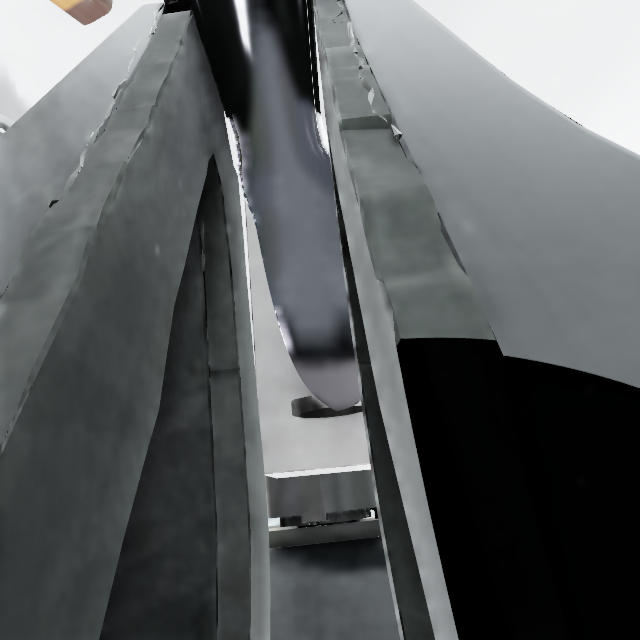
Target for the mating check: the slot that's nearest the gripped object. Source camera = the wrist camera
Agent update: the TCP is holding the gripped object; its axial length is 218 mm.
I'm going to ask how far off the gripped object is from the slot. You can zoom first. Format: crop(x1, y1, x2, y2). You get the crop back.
crop(280, 310, 450, 480)
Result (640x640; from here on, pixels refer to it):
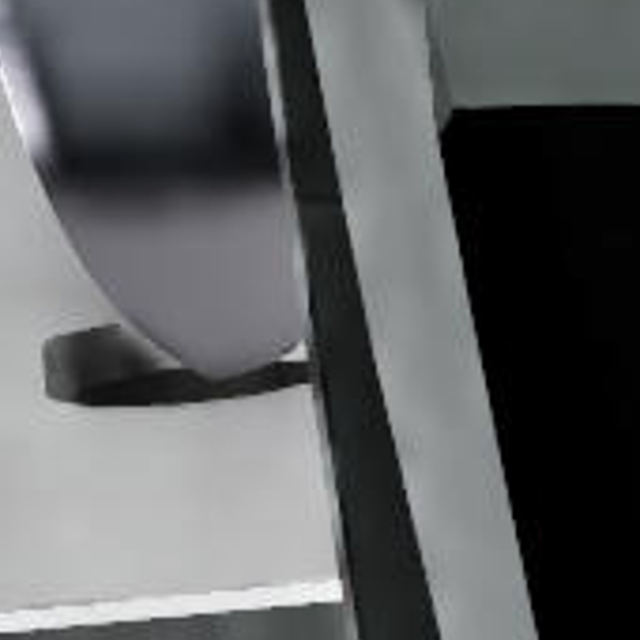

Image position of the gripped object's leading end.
[230, 372]

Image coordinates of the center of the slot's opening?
[194, 356]

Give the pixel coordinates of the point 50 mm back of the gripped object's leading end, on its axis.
[192, 112]

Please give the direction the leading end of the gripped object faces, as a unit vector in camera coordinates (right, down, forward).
[0.07, 0.39, 0.92]

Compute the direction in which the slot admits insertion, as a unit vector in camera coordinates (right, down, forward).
[0.06, 0.27, 0.96]

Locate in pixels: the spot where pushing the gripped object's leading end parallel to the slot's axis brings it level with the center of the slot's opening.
[230, 373]

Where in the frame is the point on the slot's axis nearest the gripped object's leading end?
[194, 356]

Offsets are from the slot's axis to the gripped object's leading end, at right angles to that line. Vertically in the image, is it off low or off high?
Low

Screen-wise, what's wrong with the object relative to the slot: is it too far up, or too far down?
It's too far down on the screen.

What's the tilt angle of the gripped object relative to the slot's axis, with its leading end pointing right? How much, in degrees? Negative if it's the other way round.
1

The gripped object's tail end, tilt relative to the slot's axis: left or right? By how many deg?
Left, 1°

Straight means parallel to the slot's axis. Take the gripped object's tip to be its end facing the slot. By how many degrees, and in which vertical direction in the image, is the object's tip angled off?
8° down
